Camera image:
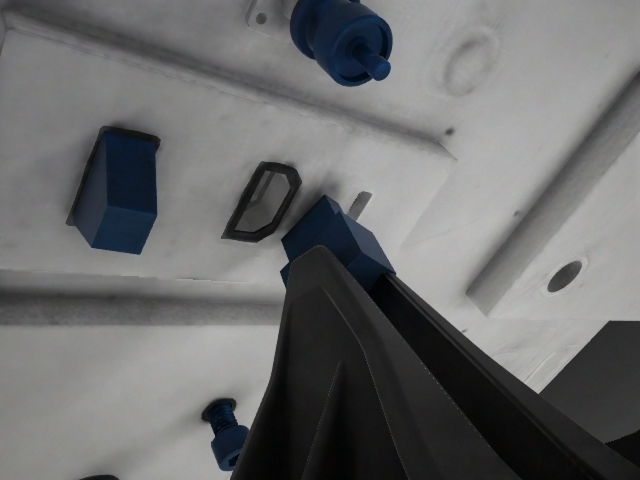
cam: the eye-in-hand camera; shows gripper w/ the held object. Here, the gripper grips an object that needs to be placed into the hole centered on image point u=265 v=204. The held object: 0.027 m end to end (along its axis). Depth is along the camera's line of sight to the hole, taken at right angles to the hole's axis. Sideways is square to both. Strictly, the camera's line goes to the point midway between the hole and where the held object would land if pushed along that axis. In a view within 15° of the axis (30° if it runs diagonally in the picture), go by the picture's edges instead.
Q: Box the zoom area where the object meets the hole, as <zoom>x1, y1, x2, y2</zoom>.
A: <zoom>160, 80, 390, 310</zoom>
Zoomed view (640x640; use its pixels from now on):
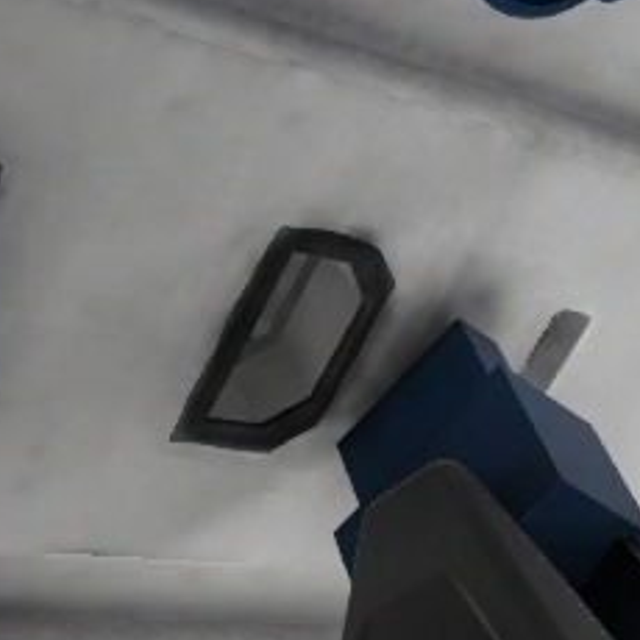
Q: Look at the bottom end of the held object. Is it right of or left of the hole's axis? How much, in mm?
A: right, 6.8 mm
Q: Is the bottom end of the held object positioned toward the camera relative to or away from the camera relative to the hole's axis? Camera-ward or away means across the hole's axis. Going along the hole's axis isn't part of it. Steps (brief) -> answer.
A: Leading end at [426, 401], hole at [294, 345]
Gap along the axis ≈ 3.8 mm
Pushed straight in, it lands at [407, 375]
Its miss has a component of 88.7 px away from the camera
Scale that way ≈ 7.65 px/mm
Offset = 88.7 / 7.65 = 11.6 mm
=> away
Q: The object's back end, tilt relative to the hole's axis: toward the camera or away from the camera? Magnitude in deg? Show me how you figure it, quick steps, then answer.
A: If it were straight, the object would be seen about 50° from end-on
It's seen about 40° from end-on
Its back end leans 50 - 40 = 10° toward the camera, so its leading end points away from the camera
=> toward, 10°
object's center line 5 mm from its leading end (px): [441, 434]
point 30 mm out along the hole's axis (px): [452, 583]
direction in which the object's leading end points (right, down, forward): [-0.28, -0.60, 0.75]
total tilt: 12°
